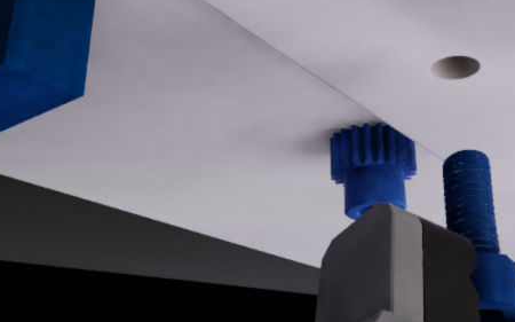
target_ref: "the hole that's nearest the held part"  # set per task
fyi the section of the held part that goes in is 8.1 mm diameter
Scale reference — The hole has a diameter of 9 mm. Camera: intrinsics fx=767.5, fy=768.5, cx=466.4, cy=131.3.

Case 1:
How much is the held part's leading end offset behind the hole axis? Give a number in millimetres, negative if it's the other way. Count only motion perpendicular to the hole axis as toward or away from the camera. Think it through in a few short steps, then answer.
Leading end at [465, 164], hole at [455, 68]
Gap along the axis ≈ 21.2 mm
Pushed straight in, it lands at [454, 51]
Its miss has a component of 17.6 px toward the viewer
Scale that way ≈ 2.64 px/mm
Offset = 17.6 / 2.64 = 6.7 mm
Answer: -6.7

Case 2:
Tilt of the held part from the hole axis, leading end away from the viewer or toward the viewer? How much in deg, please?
16° away

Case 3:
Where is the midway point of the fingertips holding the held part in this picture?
[463, 257]

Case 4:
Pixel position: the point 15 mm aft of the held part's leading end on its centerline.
[473, 242]

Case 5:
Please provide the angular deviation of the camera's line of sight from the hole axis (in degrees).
62

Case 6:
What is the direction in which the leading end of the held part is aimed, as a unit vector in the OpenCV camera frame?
[-0.08, -0.77, 0.63]
